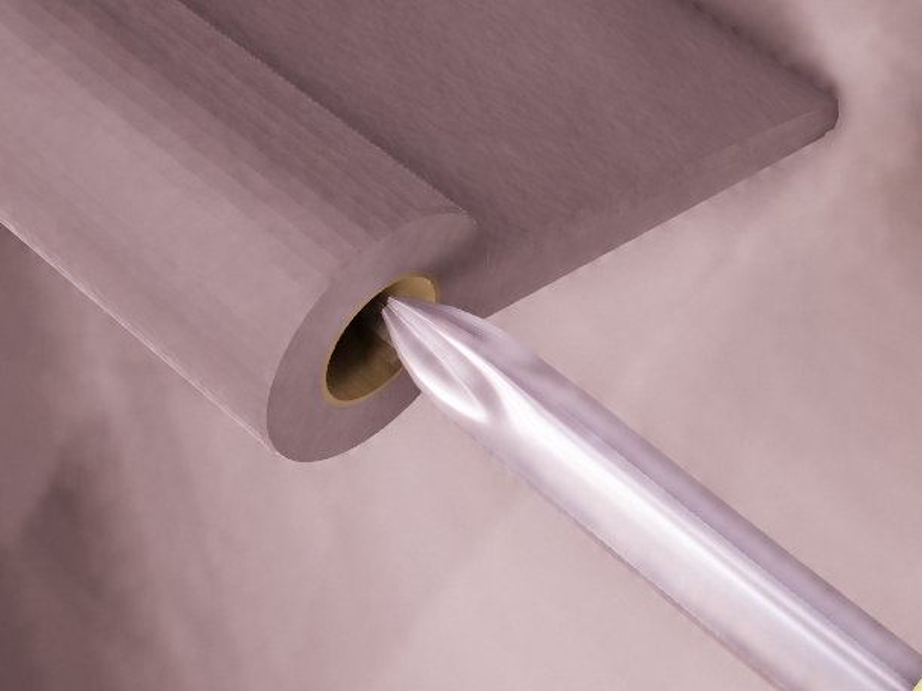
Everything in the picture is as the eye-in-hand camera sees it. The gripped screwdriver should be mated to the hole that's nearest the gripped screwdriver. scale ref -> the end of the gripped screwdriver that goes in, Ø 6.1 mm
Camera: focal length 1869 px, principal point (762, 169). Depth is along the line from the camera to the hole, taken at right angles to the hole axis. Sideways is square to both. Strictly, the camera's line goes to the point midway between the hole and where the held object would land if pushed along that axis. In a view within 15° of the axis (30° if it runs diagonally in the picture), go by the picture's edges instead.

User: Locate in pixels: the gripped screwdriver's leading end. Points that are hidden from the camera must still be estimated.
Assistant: (391, 303)
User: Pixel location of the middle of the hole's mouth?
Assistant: (382, 339)
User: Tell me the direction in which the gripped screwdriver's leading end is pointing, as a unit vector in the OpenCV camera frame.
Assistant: [-0.76, -0.53, 0.37]
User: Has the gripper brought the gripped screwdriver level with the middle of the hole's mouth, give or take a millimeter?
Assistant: Yes
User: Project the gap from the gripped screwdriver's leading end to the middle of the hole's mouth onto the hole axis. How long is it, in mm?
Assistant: 0.2 mm
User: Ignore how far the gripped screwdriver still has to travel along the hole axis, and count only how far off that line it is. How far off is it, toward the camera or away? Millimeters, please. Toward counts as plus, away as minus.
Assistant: +2.3 mm
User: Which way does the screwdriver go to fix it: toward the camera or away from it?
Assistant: Away from the camera, 2.3 mm.
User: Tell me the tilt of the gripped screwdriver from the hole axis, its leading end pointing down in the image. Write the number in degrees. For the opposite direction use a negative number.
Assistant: -1
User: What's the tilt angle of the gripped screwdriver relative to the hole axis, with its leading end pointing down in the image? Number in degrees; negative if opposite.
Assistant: -1
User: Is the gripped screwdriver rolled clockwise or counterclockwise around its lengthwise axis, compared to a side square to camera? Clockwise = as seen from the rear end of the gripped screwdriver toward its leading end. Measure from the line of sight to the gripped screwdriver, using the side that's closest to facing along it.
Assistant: Counterclockwise
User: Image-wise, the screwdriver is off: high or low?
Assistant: High
